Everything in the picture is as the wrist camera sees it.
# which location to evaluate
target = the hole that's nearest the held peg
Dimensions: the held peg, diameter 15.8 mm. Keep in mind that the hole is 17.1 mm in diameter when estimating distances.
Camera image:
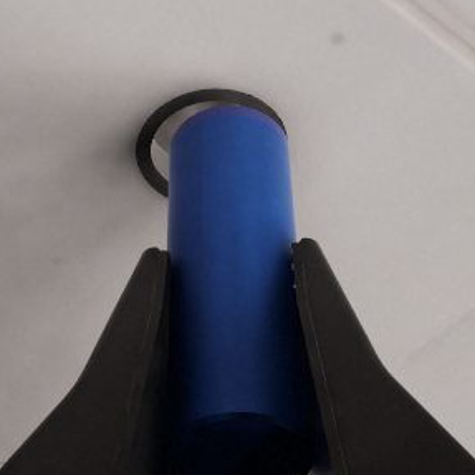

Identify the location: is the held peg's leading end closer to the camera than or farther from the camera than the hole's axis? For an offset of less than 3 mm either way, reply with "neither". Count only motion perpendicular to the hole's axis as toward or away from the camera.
closer

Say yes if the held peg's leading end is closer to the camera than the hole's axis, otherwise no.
yes

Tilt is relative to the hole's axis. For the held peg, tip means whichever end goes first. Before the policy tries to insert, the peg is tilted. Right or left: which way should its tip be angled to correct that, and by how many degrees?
Left, 4 degrees

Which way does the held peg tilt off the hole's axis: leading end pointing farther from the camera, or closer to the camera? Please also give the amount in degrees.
closer, 1°
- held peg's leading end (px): (229, 149)
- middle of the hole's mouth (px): (212, 150)
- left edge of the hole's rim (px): (150, 158)
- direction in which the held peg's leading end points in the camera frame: [-0.01, -0.68, 0.73]
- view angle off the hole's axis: 40°
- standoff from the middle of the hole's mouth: 6.2 mm
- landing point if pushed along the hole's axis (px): (225, 120)
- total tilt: 4°
